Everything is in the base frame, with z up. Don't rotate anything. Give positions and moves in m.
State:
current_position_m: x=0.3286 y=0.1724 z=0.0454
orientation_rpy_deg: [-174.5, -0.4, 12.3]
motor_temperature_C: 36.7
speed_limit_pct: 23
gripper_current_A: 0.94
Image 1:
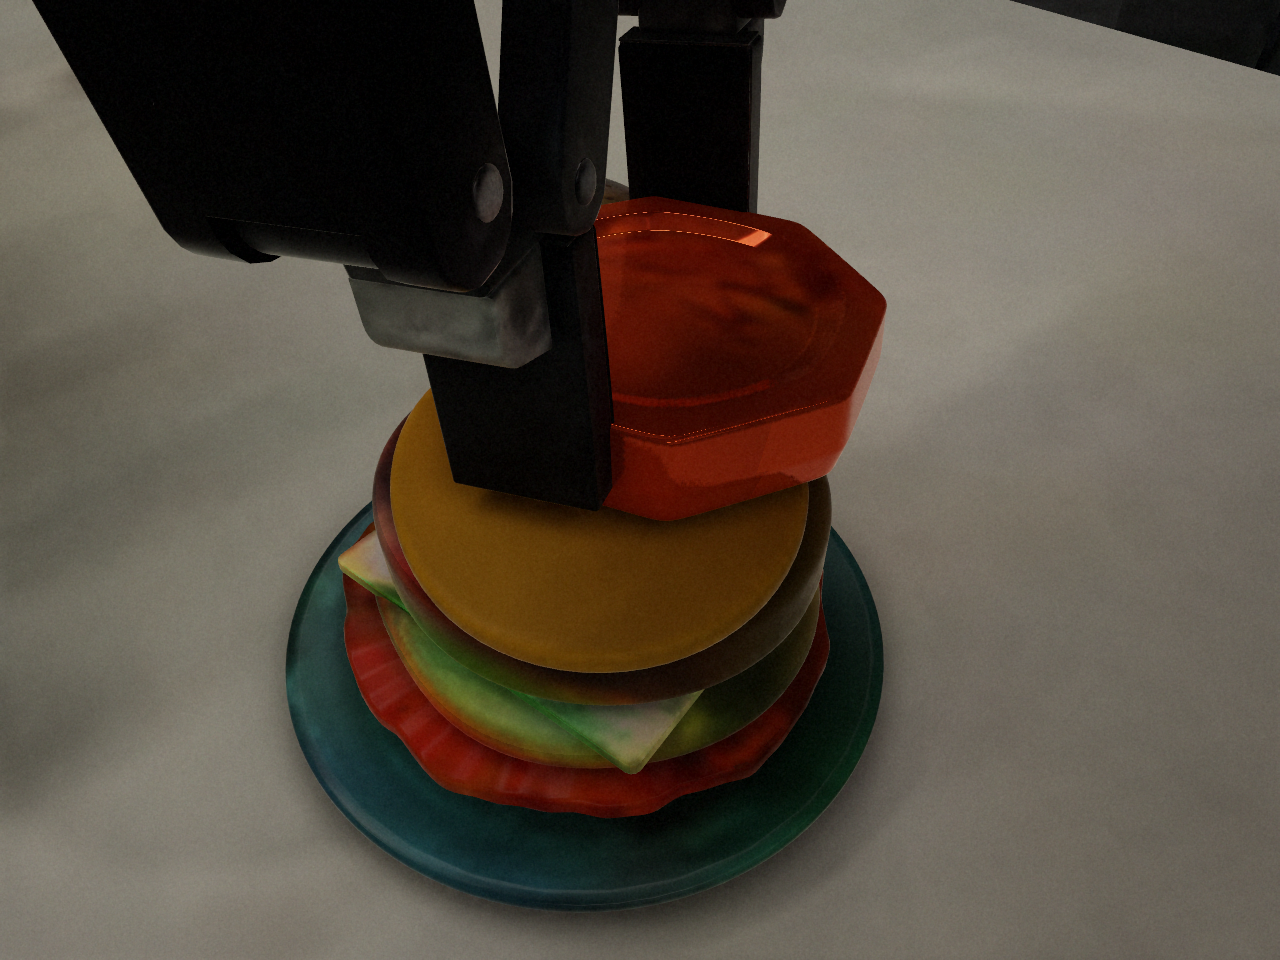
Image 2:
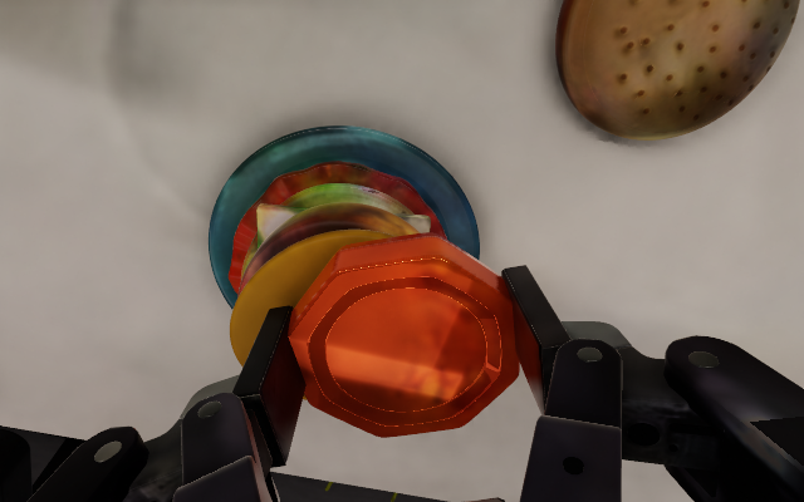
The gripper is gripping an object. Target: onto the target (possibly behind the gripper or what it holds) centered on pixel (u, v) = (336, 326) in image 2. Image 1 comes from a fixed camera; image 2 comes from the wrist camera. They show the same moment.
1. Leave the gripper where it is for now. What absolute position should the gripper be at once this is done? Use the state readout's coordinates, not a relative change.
x=0.3286 y=0.1724 z=0.0454
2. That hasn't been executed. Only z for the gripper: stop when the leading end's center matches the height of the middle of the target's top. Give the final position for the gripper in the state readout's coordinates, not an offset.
x=0.3286 y=0.1724 z=0.0448
